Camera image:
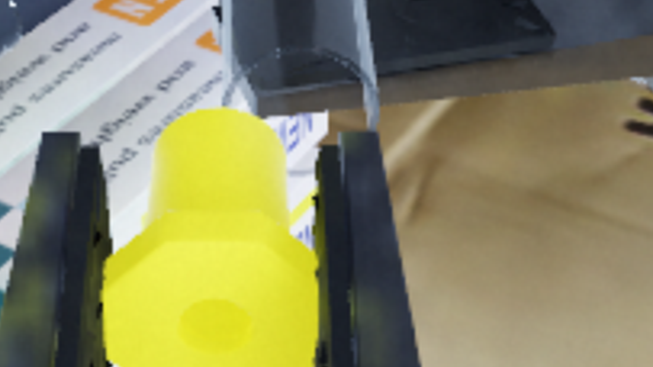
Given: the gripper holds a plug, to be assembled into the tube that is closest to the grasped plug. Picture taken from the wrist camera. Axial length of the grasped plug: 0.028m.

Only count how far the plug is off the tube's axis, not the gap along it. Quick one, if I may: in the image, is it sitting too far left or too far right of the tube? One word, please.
left
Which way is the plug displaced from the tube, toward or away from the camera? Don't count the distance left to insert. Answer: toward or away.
away
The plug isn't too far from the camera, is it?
Yes, it is.
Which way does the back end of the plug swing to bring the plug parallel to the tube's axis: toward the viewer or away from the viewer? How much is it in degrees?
Toward, 1°
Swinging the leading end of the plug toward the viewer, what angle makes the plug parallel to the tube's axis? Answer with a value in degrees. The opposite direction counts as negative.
-1
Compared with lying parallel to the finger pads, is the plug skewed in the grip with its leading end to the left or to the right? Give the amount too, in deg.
0°
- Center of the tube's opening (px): (300, 114)
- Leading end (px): (219, 159)
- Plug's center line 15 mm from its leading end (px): (217, 242)
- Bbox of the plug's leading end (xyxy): [152, 105, 286, 211]
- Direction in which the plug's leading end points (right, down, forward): [0.02, -0.55, 0.83]
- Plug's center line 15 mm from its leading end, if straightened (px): (218, 240)
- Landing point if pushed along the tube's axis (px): (219, 143)
